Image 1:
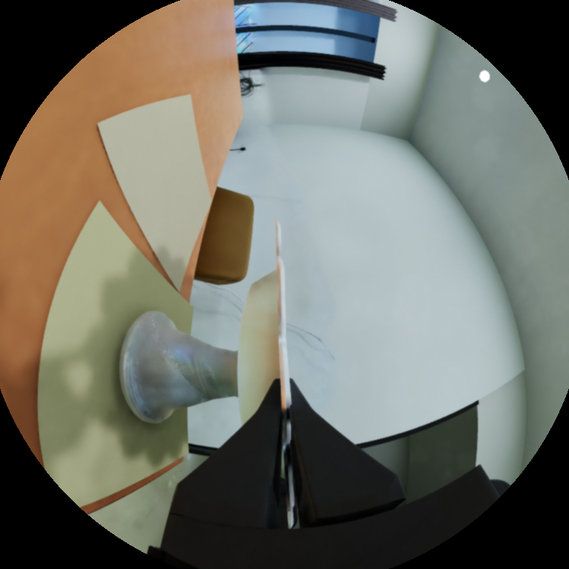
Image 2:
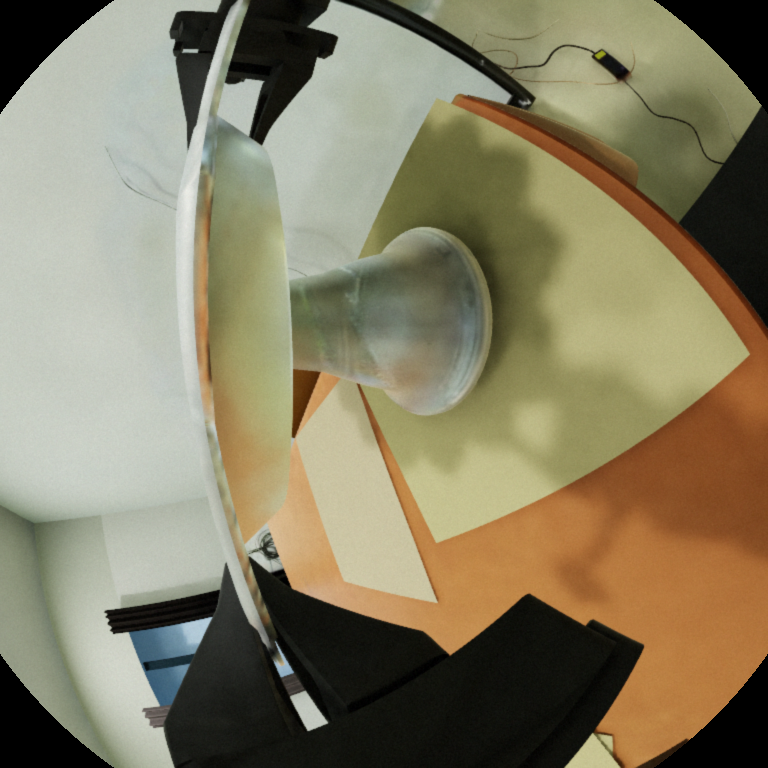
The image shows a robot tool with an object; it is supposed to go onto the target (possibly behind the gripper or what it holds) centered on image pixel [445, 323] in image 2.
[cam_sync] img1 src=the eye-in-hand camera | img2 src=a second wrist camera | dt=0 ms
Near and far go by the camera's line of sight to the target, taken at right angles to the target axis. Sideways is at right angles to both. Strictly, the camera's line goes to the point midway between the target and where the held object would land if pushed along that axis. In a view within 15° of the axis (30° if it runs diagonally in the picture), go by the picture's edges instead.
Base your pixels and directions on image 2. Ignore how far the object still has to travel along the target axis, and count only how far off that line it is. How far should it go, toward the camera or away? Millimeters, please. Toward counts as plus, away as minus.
+17.5 mm

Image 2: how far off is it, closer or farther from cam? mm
farther, 17.5 mm

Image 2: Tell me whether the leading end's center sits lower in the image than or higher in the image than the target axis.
higher

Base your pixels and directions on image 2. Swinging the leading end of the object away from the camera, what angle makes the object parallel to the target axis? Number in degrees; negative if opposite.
1

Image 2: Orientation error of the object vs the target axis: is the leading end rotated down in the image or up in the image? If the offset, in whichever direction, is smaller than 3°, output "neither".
neither
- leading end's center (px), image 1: x=155, y=367
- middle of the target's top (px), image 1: x=141, y=374
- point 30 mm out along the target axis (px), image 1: x=161, y=377
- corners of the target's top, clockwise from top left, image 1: x=100, y=199, x=194, y=307, x=189, y=452, x=58, y=515
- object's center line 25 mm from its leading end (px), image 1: x=172, y=369
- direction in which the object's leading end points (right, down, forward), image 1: [-1.00, 0.03, -0.04]
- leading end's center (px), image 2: x=418, y=321
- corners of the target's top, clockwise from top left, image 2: x=436, y=97, x=751, y=354, x=435, y=543, x=330, y=321
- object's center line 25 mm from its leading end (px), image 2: x=391, y=321
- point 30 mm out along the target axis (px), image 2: x=415, y=323
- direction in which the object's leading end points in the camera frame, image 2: [0.83, -0.12, 0.54]
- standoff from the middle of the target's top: 11.7 mm
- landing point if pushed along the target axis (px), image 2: x=430, y=321
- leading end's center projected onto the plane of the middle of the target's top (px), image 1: x=148, y=366
